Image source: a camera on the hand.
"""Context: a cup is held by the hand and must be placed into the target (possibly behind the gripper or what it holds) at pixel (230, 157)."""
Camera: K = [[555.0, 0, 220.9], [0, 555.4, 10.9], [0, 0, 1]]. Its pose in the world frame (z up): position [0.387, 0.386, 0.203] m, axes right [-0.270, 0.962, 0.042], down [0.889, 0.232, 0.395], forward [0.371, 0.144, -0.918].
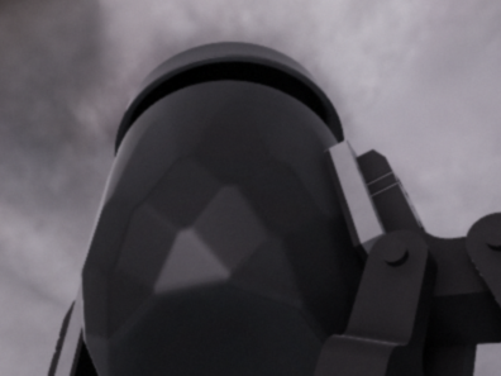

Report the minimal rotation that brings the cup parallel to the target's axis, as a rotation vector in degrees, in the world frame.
[-6, 6, 0]

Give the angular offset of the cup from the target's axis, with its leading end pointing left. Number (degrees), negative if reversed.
-4

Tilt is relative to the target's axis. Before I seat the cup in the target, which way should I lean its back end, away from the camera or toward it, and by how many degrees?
Away from the camera, by 8 degrees.

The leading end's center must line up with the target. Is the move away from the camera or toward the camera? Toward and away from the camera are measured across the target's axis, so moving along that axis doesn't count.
Away

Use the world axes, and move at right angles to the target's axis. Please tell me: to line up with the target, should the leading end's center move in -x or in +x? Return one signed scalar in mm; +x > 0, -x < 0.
4

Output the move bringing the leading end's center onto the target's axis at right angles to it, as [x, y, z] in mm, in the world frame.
[4.1, 2.8, 0.0]

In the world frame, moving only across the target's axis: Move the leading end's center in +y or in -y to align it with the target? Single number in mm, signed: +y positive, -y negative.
3

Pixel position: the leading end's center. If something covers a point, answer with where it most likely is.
[229, 189]

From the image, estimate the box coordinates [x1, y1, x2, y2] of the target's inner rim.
[121, 62, 338, 239]

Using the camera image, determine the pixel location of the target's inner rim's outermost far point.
[237, 239]

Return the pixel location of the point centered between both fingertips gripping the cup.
[228, 228]

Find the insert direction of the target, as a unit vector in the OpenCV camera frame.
[-0.04, -0.40, 0.92]

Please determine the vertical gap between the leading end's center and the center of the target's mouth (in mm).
22 mm
